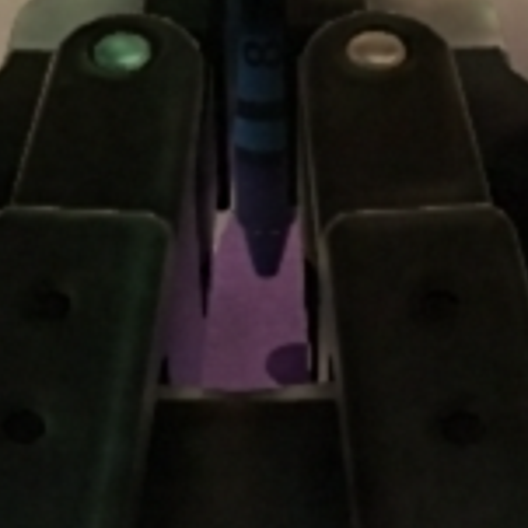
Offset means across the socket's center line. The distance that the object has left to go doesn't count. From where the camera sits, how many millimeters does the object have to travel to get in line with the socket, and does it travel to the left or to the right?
5.5 mm, to the right
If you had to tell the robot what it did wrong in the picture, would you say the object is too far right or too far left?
I'd say it's too far left.
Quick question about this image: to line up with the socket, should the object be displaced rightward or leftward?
It should be displaced rightward.
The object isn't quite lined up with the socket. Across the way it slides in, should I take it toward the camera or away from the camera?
toward
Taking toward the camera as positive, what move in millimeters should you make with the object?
7.1 mm
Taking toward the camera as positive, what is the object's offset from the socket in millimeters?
-7.1 mm
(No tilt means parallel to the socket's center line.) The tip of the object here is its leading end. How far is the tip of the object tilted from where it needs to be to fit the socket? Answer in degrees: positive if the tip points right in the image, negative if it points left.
+5°
